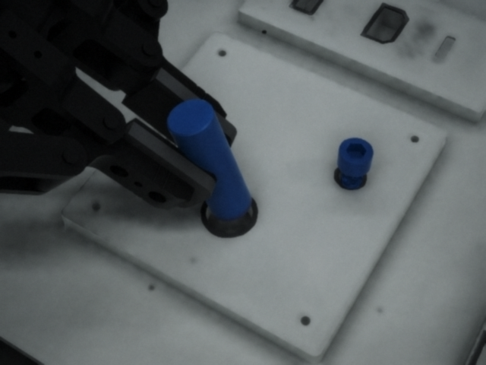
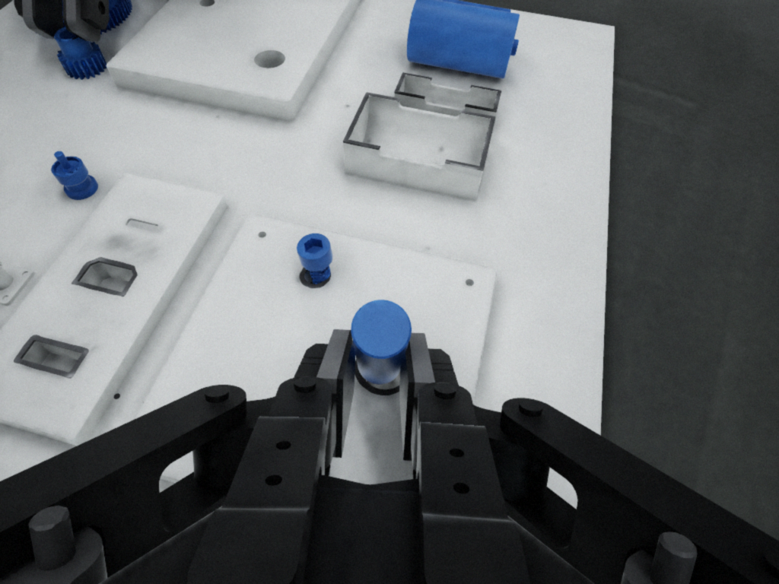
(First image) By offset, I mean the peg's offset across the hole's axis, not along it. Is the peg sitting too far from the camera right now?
Yes
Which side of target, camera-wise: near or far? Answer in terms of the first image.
Far.
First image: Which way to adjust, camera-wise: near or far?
Near.
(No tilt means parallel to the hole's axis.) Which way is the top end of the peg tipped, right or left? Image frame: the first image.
It's tipped left.
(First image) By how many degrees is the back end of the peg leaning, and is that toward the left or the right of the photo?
14°, toward the left.
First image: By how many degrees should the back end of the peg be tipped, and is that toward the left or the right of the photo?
14°, toward the right.
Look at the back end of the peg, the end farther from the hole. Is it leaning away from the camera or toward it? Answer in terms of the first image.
Away
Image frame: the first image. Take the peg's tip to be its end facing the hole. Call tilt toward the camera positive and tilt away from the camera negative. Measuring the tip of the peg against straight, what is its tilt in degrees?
+5°
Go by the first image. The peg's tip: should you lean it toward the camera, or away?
away
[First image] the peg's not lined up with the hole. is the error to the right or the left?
to the right
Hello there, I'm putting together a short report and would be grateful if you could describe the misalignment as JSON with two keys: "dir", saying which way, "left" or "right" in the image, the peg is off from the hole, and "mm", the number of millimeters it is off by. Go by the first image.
{"dir": "right", "mm": 1}
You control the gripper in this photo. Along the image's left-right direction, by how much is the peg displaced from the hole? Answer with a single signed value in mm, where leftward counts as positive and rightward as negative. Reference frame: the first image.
-1 mm
